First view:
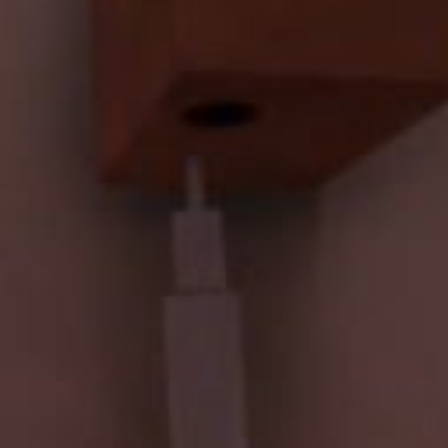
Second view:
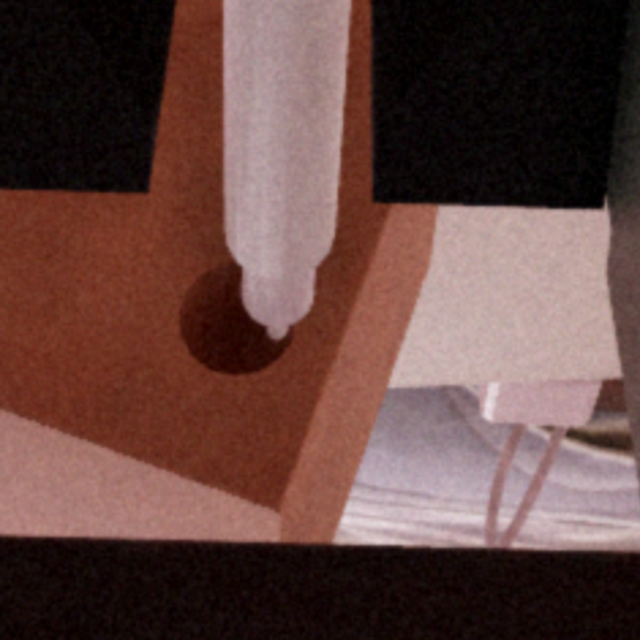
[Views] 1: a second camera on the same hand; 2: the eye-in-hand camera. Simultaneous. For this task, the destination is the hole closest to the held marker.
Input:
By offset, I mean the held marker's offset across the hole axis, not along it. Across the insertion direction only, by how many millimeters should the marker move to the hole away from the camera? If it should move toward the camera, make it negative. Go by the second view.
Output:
+4.1 mm
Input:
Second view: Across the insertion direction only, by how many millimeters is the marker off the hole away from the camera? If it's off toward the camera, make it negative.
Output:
-4.1 mm
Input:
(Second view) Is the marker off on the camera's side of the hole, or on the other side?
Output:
the camera's side
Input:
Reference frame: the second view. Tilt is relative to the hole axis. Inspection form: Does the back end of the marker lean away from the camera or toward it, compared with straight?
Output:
The back end leans 4° away from the camera.
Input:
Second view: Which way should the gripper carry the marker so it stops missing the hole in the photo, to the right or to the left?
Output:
It should carry it to the left.
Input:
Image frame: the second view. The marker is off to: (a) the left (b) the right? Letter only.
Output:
b
